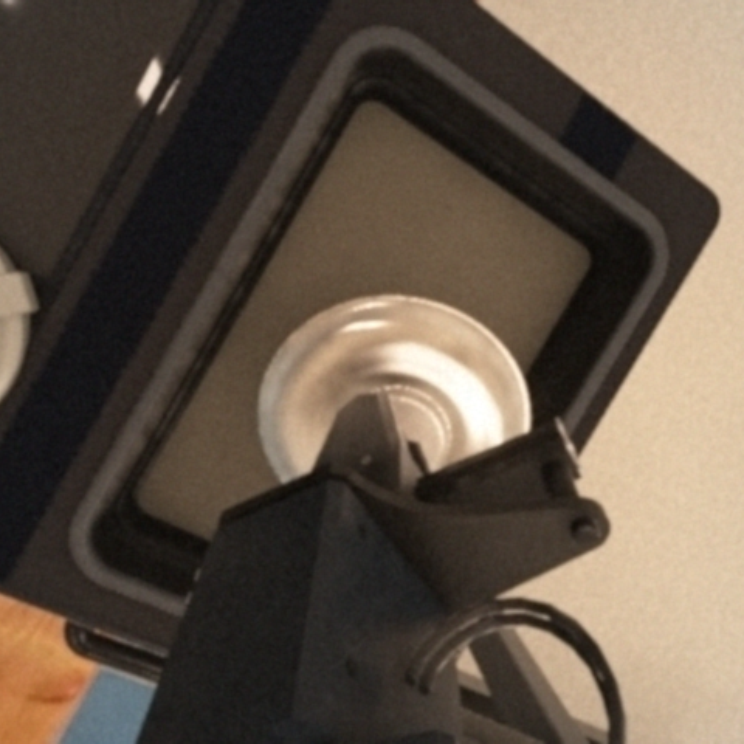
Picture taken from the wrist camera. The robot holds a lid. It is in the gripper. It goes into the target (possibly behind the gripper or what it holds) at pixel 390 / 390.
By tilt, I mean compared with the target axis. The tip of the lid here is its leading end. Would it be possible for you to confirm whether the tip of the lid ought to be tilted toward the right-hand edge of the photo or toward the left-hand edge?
It ought to be tilted toward the left-hand edge.

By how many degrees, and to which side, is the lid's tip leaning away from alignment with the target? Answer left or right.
12.2 degrees, right

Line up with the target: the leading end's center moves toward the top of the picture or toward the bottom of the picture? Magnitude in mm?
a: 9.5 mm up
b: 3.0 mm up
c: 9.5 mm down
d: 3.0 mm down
a

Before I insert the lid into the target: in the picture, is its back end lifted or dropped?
Dropped

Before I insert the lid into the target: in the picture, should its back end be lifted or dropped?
Lifted

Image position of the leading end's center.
[394, 425]

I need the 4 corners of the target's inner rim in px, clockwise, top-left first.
[371, 21], [671, 244], [404, 692], [68, 557]

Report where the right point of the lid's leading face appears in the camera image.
[528, 432]

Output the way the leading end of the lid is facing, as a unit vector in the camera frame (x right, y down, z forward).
[0.02, -0.40, 0.91]

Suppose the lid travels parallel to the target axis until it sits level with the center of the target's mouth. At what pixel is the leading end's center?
[386, 415]
